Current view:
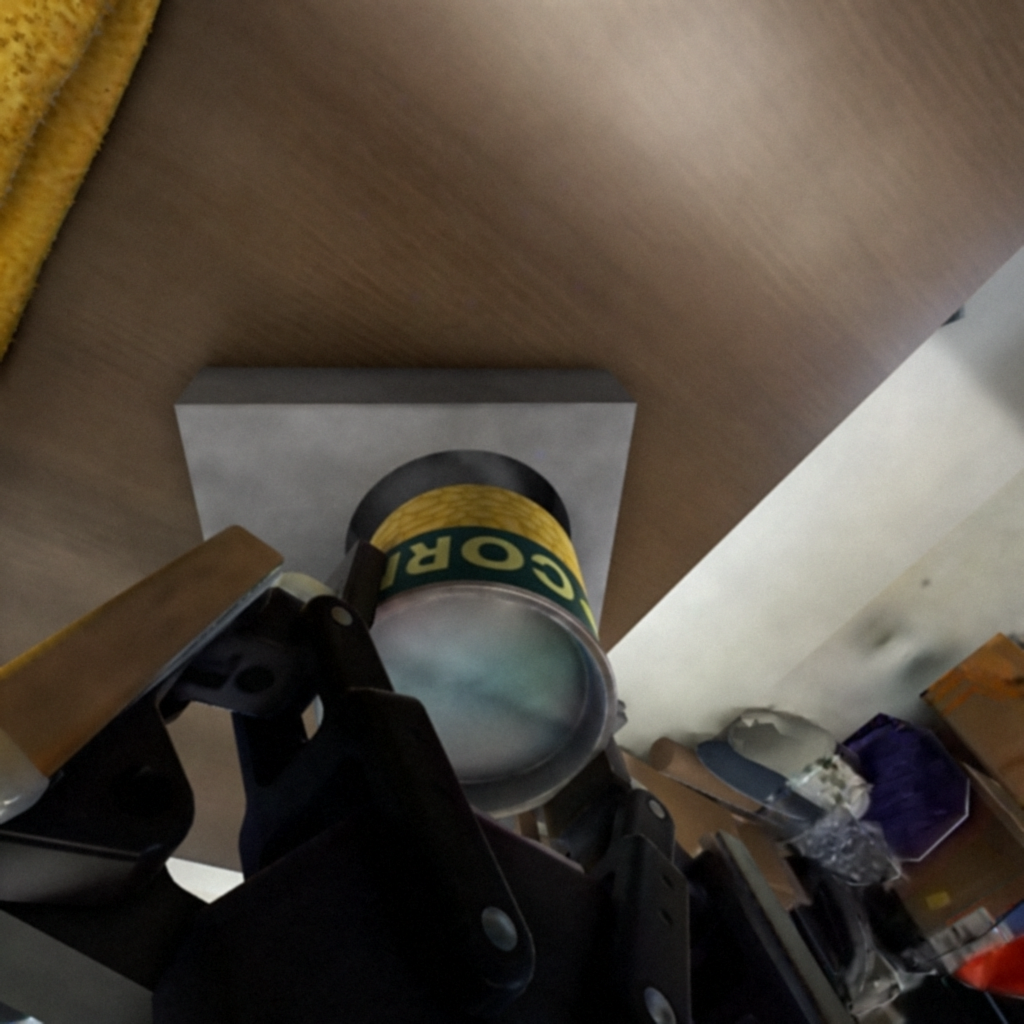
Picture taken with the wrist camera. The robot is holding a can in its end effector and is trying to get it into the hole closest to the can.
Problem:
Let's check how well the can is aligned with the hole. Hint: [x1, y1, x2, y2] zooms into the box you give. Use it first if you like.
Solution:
[250, 310, 680, 740]
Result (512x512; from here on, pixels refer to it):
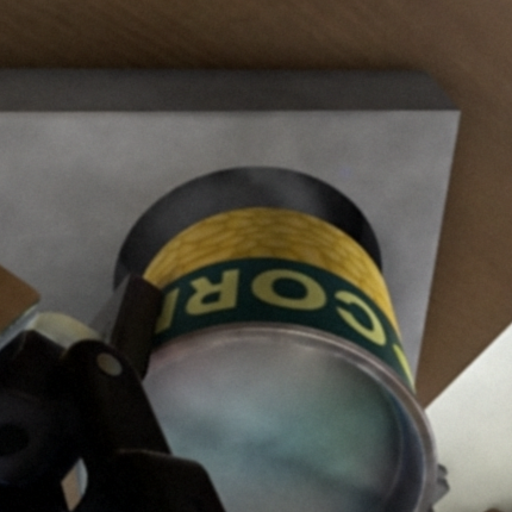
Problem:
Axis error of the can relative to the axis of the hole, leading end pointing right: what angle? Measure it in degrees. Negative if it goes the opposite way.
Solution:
6
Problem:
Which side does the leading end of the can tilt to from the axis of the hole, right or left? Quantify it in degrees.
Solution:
6° right
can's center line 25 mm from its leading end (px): (261, 383)
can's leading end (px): (263, 325)
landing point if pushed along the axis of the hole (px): (260, 308)
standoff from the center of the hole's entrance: 0.0071 m
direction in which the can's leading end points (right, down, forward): [-0.04, -0.41, 0.91]
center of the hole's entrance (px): (251, 287)
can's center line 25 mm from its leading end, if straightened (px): (275, 394)
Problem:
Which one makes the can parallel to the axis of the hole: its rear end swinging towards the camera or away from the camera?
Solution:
away
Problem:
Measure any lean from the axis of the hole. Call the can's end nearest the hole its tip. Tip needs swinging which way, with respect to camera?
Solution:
Toward the camera.
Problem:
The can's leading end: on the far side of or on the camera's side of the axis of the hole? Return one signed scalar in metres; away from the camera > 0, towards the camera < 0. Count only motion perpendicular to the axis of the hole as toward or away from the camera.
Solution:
0.0071
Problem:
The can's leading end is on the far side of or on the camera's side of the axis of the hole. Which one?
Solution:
far side
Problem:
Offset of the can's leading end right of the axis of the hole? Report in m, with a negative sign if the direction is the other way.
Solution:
0.0013
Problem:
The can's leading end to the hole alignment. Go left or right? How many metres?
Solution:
0.0013 m left
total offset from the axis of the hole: 0.0072 m
